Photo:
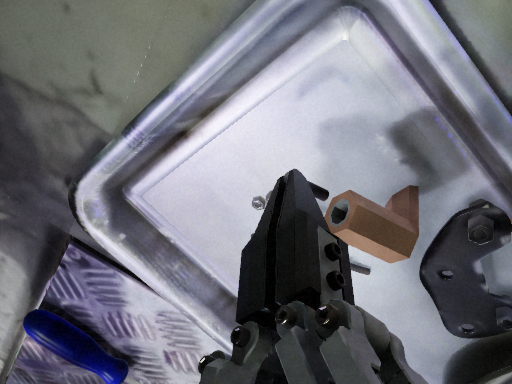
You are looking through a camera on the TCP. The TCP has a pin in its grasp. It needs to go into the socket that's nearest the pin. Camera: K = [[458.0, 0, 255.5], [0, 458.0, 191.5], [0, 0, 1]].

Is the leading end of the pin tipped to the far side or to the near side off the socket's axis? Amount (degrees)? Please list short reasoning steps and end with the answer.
If it were straight, the pin would be seen about 57° from end-on
It's seen about 52° from end-on
Its rear end leans 57 - 52 = 5° to the near side, so its leading end points to the far side
So: far side, 5°

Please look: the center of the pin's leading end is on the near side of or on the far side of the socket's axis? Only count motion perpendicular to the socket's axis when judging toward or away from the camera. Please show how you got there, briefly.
Leading end at (325, 195), socket at (339, 212)
Gap along the axis ≈ 7.1 mm
Pushed straight in, it lands at (338, 202)
Its miss has a component of 5.0 px to the far side
Scale that way ≈ 1.5 px/mm
Offset = 5.0 / 1.5 = 3.3 mm
So: far side

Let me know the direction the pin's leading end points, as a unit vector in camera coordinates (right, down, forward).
[0.80, 0.35, 0.50]

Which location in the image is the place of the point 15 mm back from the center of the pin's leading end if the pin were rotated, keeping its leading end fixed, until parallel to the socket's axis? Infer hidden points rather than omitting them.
(295, 180)

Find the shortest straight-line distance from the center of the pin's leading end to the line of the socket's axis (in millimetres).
4.8 mm
